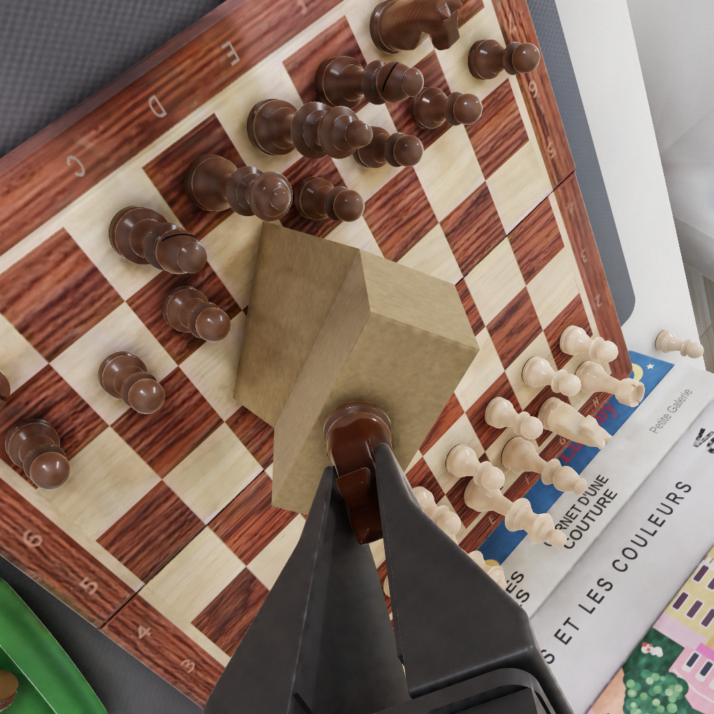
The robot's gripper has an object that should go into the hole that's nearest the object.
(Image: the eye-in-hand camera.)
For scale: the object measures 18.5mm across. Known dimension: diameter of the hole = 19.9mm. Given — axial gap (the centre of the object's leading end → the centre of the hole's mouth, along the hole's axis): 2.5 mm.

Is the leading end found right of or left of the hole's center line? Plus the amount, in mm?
0 mm
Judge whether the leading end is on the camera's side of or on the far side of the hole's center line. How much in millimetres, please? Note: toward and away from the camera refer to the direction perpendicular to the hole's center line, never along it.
9 mm to the camera's side
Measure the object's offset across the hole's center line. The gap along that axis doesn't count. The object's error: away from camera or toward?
Toward the camera.
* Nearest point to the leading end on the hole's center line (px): [360, 451]
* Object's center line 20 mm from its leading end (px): [362, 477]
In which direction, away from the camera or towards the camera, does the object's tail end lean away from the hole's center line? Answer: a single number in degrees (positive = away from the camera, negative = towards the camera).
0
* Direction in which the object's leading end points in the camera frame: [-0.07, -0.55, 0.83]
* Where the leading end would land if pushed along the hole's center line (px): [356, 421]
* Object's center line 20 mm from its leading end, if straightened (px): [362, 478]
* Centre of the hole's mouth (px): [360, 445]
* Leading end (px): [357, 427]
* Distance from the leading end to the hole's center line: 9 mm
